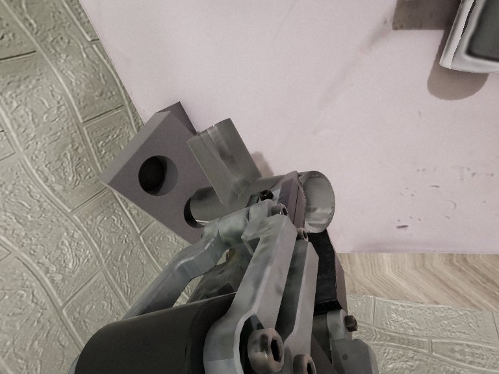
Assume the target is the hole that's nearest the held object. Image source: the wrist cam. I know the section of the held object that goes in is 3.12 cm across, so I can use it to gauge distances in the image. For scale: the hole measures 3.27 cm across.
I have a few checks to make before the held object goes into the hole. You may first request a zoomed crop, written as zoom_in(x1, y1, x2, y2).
zoom_in(140, 140, 270, 270)
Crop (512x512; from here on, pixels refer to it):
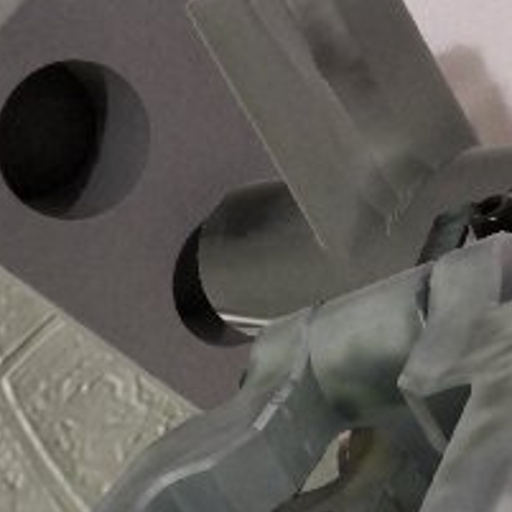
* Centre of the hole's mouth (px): (237, 277)
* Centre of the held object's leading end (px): (267, 257)
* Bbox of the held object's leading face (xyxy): [196, 179, 332, 336]
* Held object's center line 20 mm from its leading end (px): (322, 255)
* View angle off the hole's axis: 33°
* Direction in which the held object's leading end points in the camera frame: [-0.62, 0.07, 0.78]
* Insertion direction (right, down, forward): [-0.64, -0.13, 0.76]
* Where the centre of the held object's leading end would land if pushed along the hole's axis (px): (190, 231)

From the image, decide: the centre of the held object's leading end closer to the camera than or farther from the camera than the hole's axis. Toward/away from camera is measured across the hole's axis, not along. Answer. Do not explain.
Closer

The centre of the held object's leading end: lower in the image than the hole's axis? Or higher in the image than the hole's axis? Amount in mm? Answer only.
6 mm higher

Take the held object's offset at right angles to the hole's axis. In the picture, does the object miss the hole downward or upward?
It misses upward in the picture.

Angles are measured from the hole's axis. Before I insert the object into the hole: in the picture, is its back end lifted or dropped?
Lifted

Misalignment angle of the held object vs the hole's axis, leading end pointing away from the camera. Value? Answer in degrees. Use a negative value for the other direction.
5

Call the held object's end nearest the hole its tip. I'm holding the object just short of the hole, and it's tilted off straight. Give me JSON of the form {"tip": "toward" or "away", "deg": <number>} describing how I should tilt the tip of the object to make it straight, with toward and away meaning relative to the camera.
{"tip": "toward", "deg": 5}
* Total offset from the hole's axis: 17 mm
